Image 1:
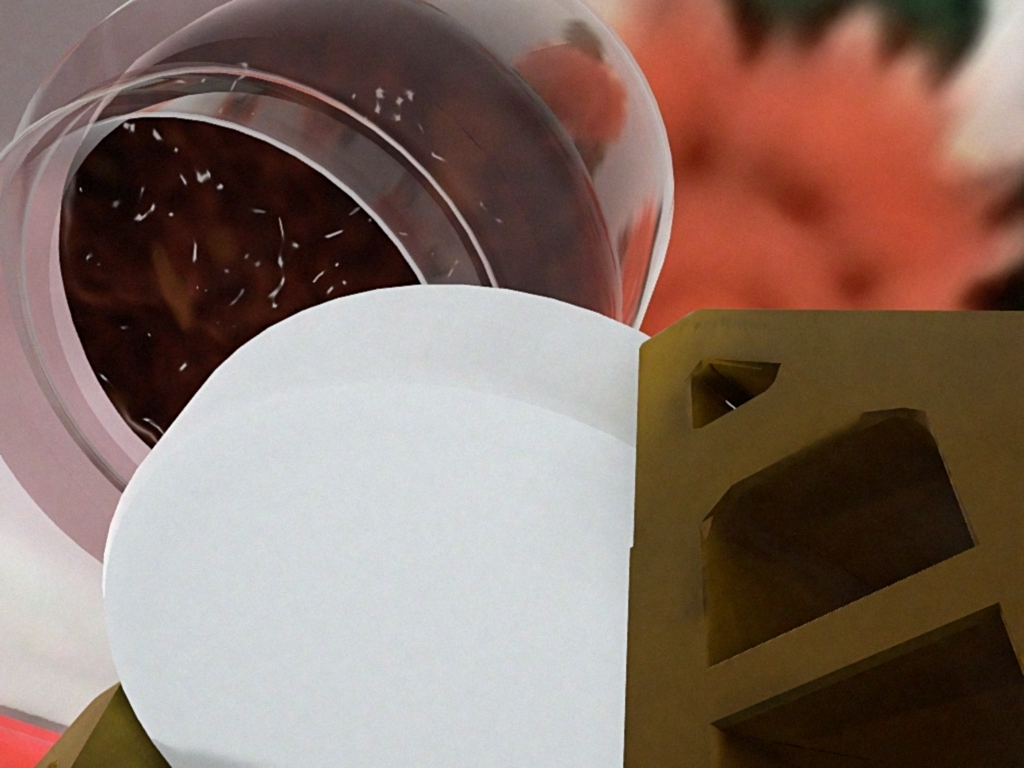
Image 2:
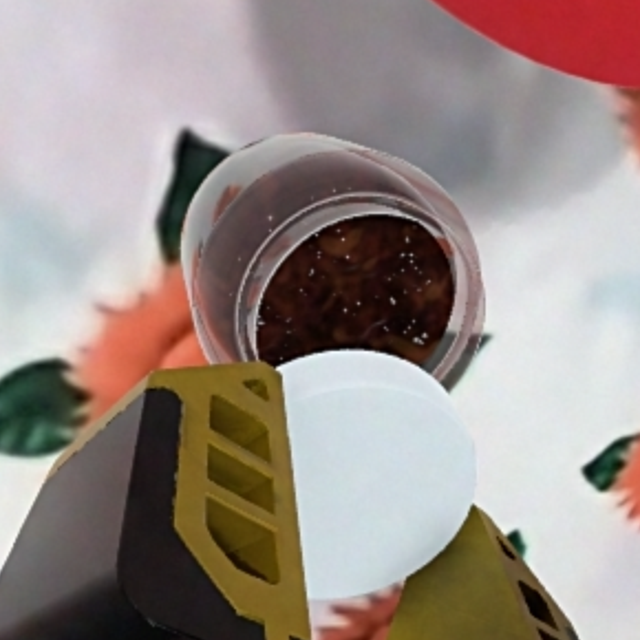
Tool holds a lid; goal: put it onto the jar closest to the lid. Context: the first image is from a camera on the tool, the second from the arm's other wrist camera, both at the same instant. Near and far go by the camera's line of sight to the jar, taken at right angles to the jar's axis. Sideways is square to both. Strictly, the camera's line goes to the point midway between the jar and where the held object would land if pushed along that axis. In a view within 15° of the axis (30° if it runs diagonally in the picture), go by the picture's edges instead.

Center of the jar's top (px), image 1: (200, 389)
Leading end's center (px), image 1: (482, 597)
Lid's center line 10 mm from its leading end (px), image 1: (453, 685)
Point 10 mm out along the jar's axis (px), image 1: (137, 441)
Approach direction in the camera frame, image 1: [0.26, -0.41, 0.87]
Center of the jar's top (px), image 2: (372, 328)
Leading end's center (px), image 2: (335, 470)
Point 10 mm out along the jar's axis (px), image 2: (389, 348)
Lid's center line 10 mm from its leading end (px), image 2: (345, 500)
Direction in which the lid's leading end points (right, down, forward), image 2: [-0.20, -0.63, 0.75]
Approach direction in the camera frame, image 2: [-0.28, -0.56, 0.78]
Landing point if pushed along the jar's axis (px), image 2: (329, 457)
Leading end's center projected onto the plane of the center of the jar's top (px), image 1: (500, 561)
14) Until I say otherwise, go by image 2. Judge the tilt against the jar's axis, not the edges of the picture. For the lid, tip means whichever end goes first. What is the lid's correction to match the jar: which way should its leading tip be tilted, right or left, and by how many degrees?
Left, 6 degrees
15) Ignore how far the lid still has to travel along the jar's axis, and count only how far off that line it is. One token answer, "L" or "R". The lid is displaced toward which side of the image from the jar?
L
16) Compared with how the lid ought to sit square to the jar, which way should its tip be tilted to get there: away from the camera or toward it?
Away from the camera
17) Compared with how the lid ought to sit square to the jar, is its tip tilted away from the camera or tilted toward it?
Toward it
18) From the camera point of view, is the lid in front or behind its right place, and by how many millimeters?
Behind, 20.4 mm
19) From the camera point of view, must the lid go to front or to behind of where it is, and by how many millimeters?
To front, 20.4 mm
